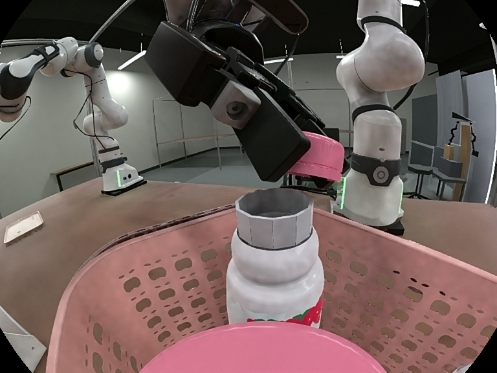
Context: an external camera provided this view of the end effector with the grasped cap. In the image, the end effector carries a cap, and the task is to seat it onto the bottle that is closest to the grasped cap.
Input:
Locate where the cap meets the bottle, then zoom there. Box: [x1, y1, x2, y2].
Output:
[190, 110, 380, 300]
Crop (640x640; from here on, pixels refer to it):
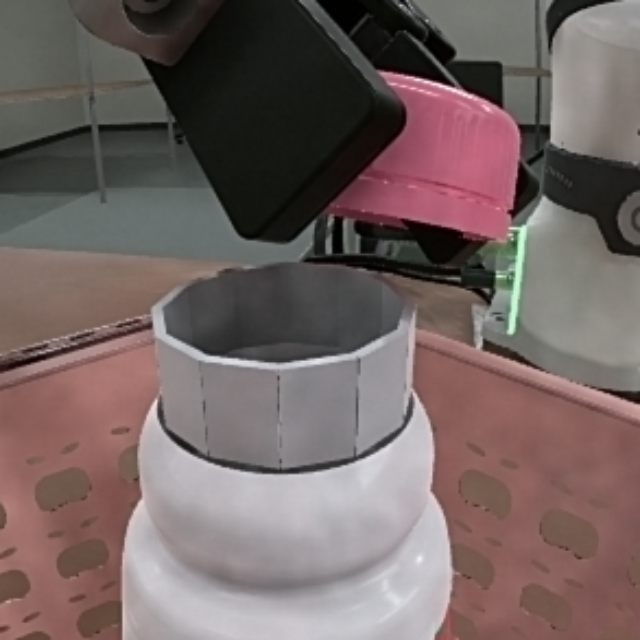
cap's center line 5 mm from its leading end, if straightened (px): (364, 181)
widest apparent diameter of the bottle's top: 263 px
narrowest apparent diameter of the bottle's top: 106 px
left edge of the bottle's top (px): (153, 304)
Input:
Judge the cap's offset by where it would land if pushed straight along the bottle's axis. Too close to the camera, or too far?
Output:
Too far.
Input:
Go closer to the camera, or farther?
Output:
Closer.
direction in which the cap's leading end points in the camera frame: [-0.17, 0.98, 0.07]
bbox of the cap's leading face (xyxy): [223, 191, 507, 242]
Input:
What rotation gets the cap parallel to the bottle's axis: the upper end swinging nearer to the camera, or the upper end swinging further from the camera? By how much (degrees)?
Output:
nearer, 17°
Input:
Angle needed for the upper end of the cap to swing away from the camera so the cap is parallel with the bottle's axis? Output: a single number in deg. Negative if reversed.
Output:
-17
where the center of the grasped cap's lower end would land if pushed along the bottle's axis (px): (364, 275)
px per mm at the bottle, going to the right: 7.7
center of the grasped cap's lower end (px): (365, 217)
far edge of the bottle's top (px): (289, 261)
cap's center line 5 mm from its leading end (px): (370, 181)
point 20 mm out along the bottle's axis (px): (277, 150)
